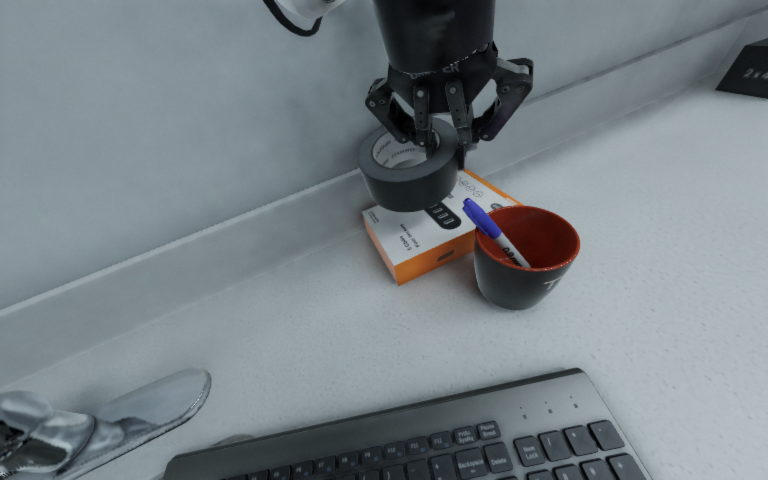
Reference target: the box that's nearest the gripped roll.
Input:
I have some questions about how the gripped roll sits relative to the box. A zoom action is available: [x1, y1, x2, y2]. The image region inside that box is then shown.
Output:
[300, 40, 610, 350]
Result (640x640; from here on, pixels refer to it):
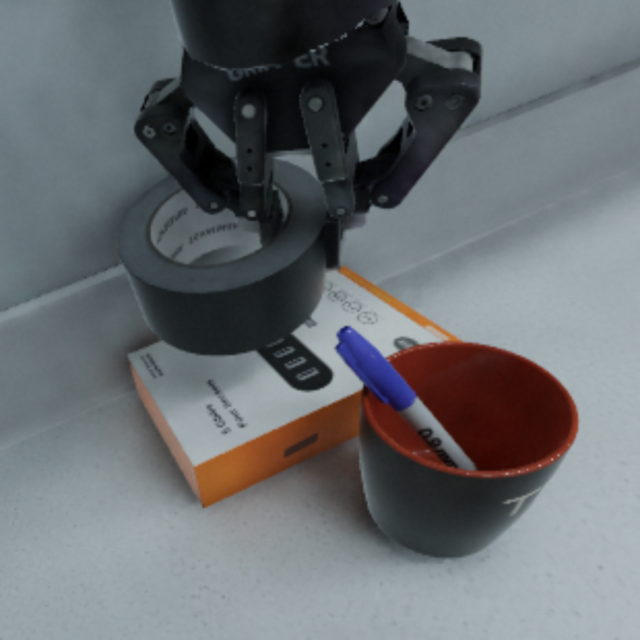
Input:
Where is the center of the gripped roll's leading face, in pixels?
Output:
(229, 285)
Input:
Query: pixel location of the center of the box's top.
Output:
(281, 349)
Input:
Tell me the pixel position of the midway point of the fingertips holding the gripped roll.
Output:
(305, 254)
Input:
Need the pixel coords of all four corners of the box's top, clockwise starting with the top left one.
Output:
(125, 354), (344, 264), (466, 342), (192, 467)
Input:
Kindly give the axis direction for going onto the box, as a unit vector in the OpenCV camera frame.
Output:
[0.19, 0.69, 0.70]
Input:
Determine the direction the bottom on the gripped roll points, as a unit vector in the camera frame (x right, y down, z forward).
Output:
[0.23, 0.54, 0.81]
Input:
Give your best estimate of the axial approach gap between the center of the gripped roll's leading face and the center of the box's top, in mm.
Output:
53.7
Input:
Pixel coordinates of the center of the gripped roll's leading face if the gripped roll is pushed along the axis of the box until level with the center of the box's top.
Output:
(238, 351)
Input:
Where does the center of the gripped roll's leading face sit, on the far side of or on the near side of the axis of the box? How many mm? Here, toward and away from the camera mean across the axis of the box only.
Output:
Can't tell exactly from this view: probably between 0.0 mm and 10.0 mm to the far side. I'd look again from closer, or from another side.
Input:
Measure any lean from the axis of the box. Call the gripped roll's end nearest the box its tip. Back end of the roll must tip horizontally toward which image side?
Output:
Right
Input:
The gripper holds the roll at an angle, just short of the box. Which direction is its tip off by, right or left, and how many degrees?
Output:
Right, 2 degrees
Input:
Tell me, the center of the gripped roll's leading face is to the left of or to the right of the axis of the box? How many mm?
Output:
29.9 mm left
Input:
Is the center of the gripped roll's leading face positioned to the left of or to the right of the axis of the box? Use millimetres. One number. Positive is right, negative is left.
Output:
-29.9
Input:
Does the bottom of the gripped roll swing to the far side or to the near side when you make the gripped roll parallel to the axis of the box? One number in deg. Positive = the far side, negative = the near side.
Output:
-11
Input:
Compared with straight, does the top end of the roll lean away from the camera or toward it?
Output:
toward
